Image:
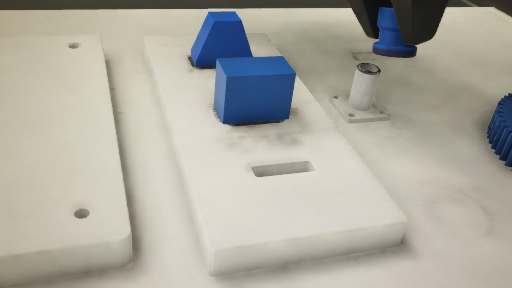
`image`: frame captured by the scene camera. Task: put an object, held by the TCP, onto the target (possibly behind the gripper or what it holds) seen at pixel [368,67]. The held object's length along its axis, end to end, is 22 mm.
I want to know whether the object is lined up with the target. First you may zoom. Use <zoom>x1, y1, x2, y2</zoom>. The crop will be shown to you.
<zoom>330, 20, 430, 120</zoom>
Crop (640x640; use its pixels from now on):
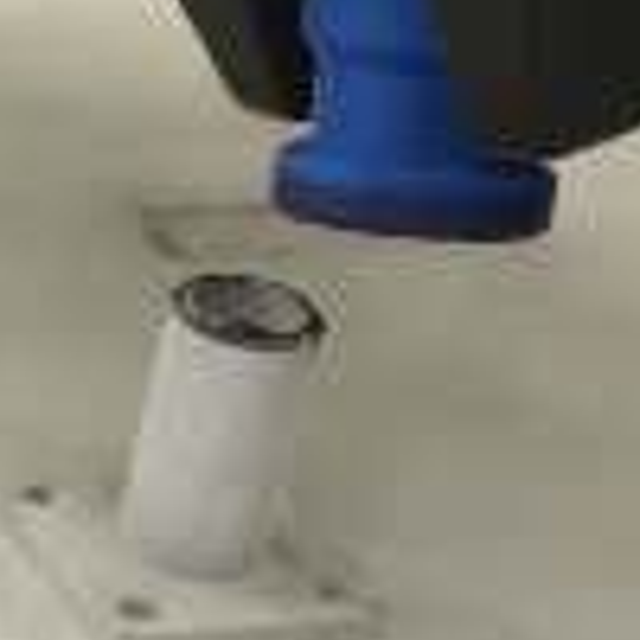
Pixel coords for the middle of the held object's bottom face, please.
[407, 221]
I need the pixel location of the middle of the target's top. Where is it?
[248, 306]
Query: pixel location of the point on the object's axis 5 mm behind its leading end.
[421, 123]
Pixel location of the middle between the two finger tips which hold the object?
[416, 126]
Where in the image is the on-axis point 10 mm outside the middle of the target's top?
[291, 132]
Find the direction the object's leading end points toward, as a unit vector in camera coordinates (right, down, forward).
[-0.06, 0.95, 0.31]
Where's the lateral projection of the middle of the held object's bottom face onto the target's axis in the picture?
[278, 186]
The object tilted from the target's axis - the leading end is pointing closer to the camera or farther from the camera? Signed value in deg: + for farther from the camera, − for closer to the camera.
-14.5
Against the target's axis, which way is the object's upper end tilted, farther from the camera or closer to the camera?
farther
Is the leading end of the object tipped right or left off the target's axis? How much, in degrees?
6.8° right
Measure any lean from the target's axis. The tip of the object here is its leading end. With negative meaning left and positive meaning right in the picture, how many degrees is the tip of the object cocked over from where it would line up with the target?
6.8°
